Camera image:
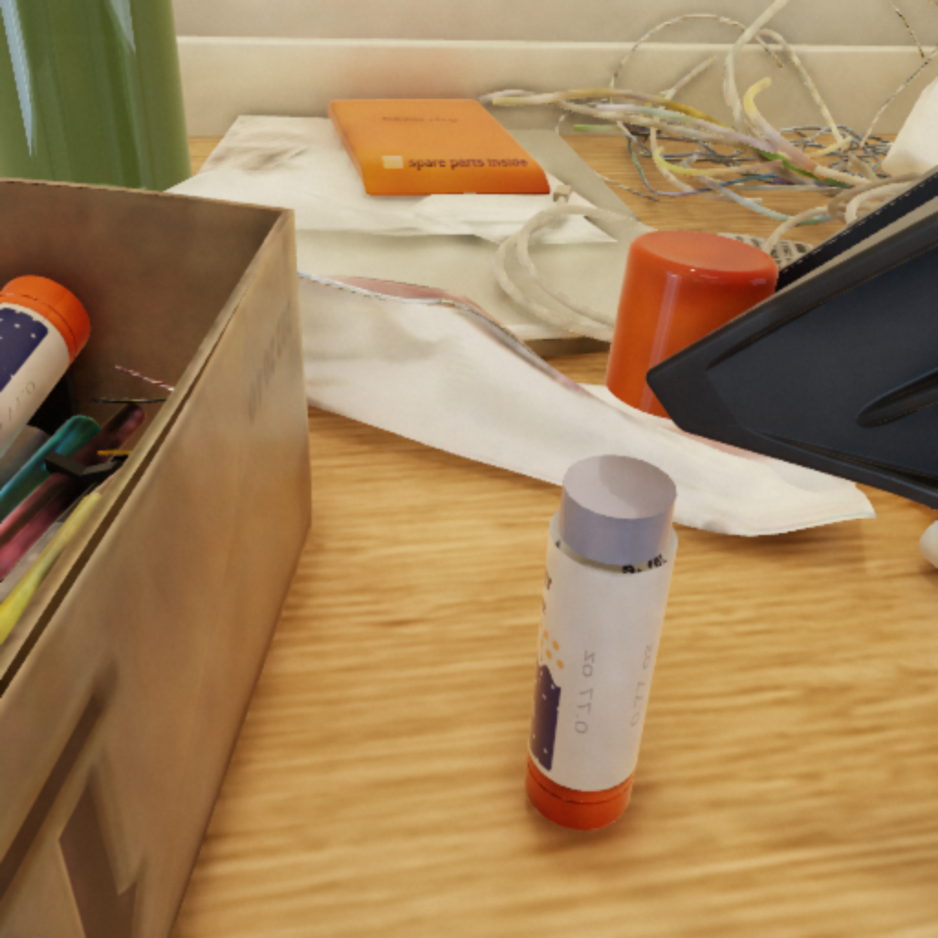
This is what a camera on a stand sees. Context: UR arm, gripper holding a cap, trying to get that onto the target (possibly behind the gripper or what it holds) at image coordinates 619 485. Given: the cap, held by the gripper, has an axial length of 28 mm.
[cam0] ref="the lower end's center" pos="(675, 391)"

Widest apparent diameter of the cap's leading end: 144 px
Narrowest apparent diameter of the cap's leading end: 55 px
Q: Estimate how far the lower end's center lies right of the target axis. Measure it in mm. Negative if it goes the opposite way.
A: 7.4
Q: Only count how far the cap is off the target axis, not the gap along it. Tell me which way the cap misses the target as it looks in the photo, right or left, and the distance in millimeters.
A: Right, 7.4 millimeters
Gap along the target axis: 17.6 mm
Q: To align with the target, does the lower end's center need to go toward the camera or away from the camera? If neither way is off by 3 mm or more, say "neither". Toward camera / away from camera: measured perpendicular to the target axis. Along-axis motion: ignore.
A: Toward
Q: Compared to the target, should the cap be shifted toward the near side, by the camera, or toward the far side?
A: Toward the near side, 8.0 mm.
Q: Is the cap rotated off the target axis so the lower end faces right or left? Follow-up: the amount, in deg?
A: 2 degrees left
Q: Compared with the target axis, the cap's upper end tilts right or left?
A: Right
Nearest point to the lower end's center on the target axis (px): (632, 405)
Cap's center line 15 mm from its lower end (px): (691, 316)
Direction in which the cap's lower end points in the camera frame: [-0.10, 0.87, 0.48]
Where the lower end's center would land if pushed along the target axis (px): (661, 469)
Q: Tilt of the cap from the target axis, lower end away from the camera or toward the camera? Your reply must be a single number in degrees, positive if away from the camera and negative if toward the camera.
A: -5
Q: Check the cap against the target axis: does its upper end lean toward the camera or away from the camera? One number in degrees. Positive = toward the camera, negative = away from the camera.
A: -5
